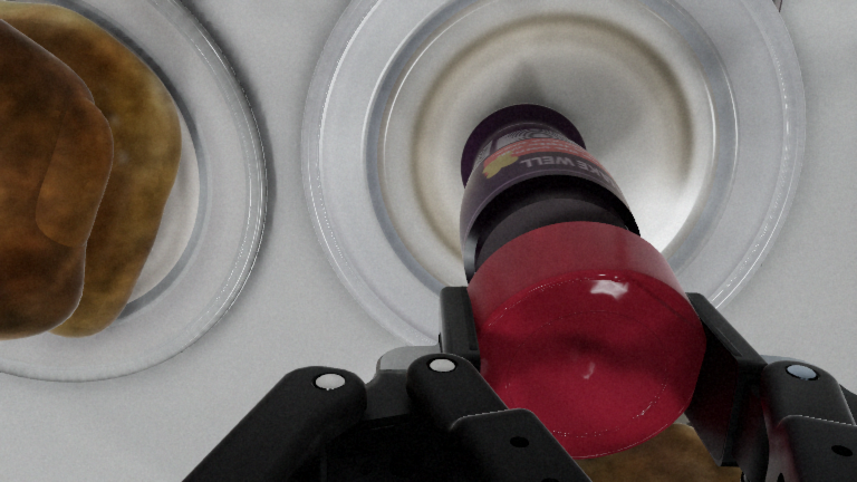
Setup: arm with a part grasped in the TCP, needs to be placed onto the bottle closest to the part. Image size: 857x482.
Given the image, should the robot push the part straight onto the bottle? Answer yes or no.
No. Tilt the part's tail end 9° to the near side, pivoting on its leading end. Then slide it straight on.
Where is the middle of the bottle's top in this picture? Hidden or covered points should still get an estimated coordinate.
(558, 277)
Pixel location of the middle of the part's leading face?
(568, 316)
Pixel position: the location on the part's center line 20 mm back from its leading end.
(586, 373)
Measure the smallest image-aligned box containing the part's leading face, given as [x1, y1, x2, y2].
[459, 220, 678, 398]
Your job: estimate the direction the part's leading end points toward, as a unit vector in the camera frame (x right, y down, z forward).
[-0.01, -0.50, 0.87]
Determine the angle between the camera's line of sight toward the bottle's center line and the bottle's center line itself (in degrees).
25°
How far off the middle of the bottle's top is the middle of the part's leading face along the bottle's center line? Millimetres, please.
20.9 mm
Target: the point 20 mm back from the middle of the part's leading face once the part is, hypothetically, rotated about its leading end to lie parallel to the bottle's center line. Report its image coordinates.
(582, 361)
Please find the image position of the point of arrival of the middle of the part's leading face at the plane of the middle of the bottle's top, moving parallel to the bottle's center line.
(557, 278)
